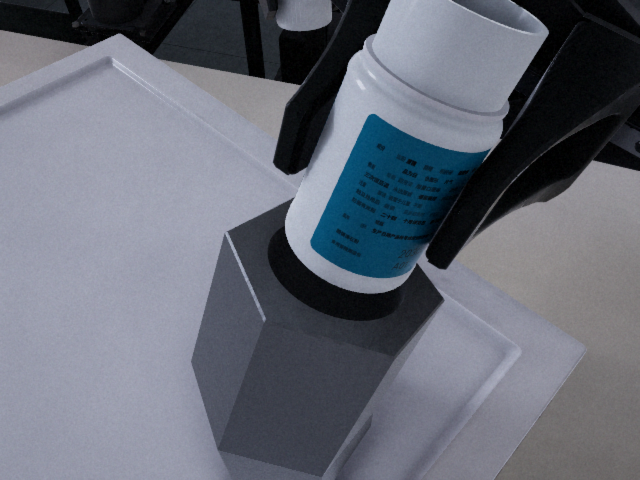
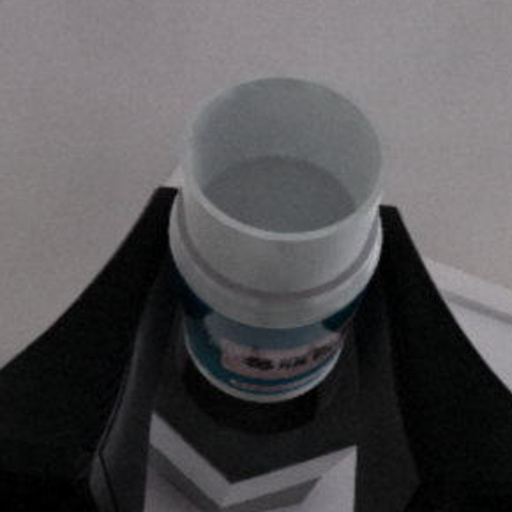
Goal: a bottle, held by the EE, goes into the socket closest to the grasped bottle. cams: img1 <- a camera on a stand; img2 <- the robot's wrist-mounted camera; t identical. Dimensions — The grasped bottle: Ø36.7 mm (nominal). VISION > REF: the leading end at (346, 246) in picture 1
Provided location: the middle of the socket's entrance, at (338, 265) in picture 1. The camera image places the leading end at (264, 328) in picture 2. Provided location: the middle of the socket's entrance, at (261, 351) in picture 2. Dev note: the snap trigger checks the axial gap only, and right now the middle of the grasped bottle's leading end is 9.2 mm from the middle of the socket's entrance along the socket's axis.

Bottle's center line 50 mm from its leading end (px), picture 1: (433, 81)
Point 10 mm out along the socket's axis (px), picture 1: (349, 239)
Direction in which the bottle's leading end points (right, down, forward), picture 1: [-0.34, 0.72, 0.61]
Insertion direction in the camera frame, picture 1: [-0.30, 0.75, 0.58]
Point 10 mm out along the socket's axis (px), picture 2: (265, 337)
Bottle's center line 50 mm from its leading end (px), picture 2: (277, 215)
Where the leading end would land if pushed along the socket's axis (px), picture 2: (260, 342)
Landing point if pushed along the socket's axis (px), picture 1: (336, 270)
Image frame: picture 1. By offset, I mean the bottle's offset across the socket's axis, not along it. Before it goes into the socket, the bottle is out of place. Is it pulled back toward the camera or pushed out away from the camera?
Pulled back
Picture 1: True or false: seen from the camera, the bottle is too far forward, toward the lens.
True
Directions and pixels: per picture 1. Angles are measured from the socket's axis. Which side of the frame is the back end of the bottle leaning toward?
Right
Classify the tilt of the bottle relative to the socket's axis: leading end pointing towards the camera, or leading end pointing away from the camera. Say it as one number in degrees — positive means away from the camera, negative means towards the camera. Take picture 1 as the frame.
1.8
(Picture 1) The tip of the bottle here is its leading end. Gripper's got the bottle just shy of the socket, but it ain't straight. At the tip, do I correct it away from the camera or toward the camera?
Toward
